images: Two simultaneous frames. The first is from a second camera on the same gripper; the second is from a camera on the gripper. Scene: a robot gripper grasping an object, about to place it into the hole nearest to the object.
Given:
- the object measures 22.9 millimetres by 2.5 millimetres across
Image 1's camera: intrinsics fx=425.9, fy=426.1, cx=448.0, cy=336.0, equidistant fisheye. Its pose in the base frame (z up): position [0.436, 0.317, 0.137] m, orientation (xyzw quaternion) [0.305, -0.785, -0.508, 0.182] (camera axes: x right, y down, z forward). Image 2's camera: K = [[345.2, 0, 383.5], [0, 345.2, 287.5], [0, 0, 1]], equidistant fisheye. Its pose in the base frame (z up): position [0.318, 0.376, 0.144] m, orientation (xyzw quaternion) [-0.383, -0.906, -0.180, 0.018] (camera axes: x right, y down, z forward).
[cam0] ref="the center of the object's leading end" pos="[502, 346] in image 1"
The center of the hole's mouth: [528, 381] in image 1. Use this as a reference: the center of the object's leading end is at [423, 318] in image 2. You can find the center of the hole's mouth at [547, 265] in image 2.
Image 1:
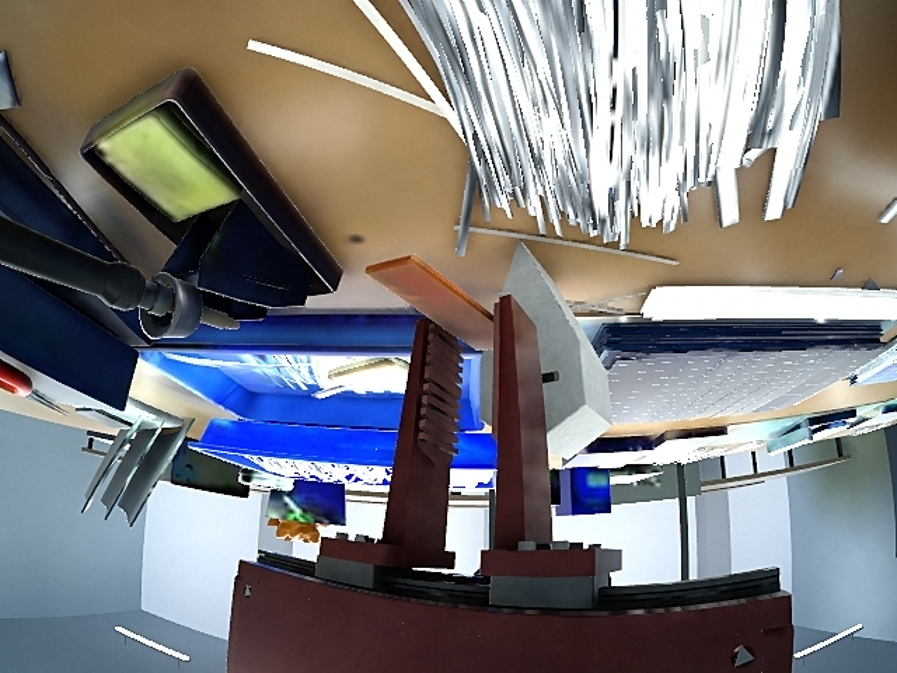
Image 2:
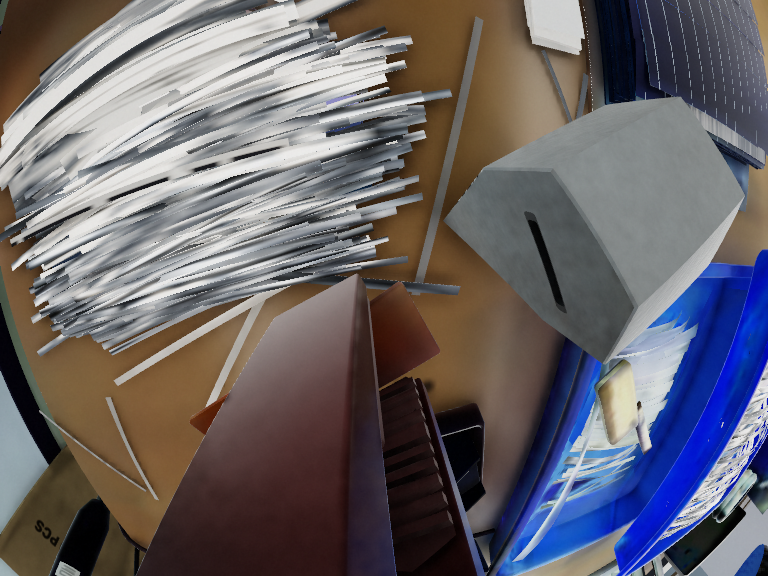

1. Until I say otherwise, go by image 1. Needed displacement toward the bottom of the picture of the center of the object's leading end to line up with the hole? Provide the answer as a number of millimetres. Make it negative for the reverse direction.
+3.8

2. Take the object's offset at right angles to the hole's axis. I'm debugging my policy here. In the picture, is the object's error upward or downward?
Upward

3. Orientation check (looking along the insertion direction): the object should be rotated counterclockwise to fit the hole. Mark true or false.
True

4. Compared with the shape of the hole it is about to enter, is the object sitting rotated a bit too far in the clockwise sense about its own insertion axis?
Yes

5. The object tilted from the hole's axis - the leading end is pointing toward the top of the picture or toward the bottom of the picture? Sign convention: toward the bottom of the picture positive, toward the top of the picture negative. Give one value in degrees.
0
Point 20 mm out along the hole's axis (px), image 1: [508, 367]
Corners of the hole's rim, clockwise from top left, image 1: [503, 381], [554, 371], [554, 380], [503, 390]
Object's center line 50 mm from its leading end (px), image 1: [421, 287]
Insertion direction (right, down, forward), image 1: [0.55, 0.36, 0.75]
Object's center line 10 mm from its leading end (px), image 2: [385, 341]
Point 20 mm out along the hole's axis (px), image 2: [480, 309]
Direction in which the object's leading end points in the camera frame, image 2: [0.85, -0.52, -0.01]
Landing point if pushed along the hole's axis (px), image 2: [534, 248]
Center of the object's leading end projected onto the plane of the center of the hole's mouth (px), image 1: [535, 371]
